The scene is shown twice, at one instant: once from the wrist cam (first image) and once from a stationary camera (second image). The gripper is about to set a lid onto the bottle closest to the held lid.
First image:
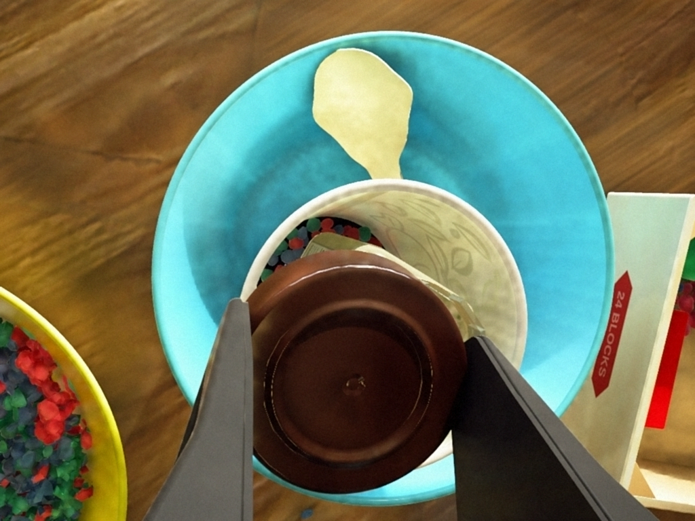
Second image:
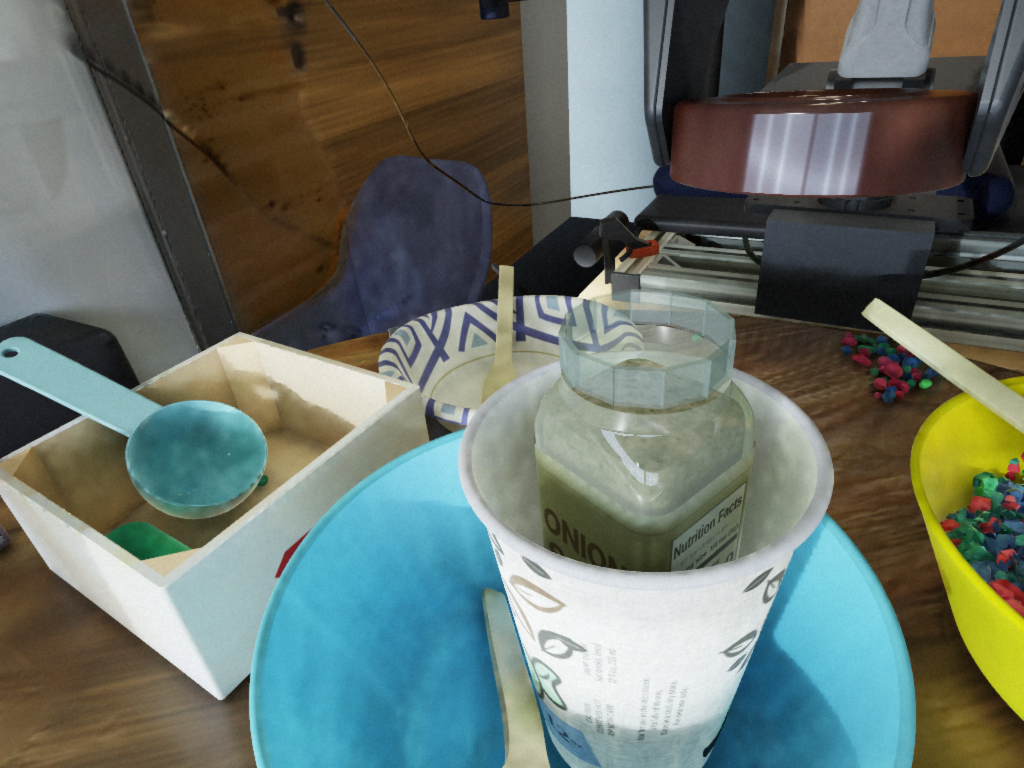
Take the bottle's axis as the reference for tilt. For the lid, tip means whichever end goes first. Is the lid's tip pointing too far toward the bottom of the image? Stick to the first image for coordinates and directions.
No

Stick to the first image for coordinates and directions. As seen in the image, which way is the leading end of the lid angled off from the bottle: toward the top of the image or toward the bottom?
top

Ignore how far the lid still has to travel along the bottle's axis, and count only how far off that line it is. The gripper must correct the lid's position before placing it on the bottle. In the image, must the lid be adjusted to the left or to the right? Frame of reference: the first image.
To the right

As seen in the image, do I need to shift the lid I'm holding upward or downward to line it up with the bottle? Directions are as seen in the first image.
downward

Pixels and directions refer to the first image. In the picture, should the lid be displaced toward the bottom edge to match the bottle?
Yes
